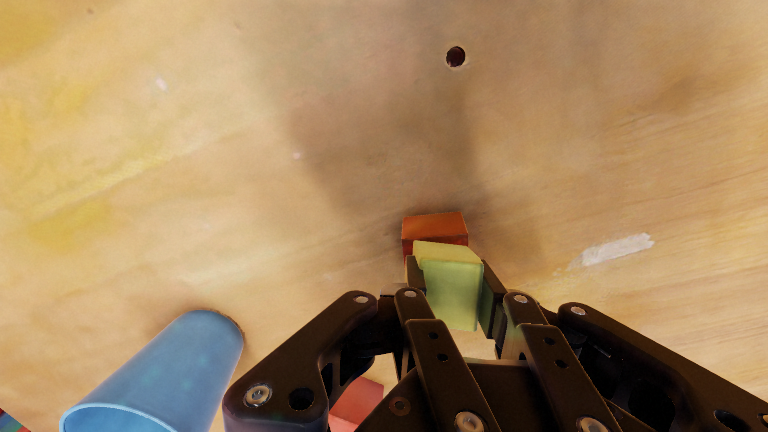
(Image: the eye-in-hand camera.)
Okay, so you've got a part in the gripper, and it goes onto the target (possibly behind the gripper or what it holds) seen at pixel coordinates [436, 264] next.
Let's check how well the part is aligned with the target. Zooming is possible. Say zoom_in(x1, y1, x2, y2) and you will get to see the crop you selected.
zoom_in(370, 210, 500, 340)
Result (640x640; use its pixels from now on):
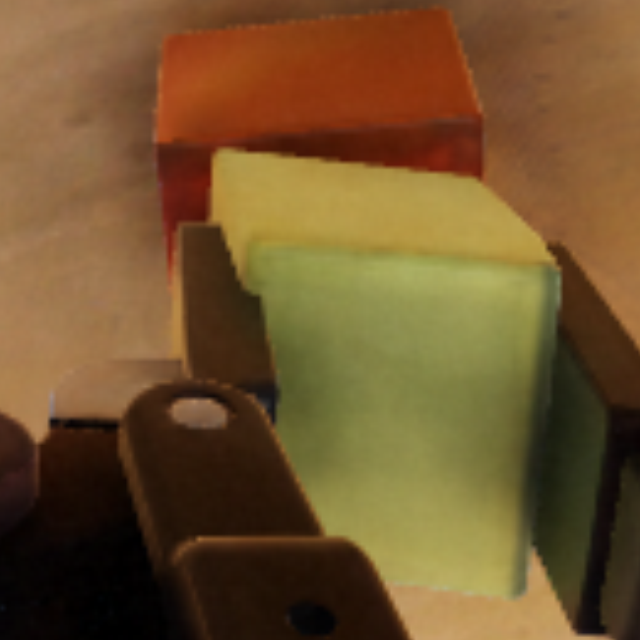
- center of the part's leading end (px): (336, 300)
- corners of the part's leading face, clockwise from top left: (213, 147), (483, 164), (456, 450), (197, 429)
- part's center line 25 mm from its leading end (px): (351, 400)
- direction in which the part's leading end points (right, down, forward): [0.11, -0.21, 0.97]
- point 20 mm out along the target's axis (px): (342, 376)
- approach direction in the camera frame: [0.07, -0.42, 0.90]
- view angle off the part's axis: 22°
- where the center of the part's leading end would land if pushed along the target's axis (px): (331, 268)
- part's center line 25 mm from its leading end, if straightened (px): (359, 450)
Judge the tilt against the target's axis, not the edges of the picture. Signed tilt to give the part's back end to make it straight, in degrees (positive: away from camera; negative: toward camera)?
+13°
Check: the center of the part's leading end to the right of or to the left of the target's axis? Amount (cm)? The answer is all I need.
right, 0.05 cm
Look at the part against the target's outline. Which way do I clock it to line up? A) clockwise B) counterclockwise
B
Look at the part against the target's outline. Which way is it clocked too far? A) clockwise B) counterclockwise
A
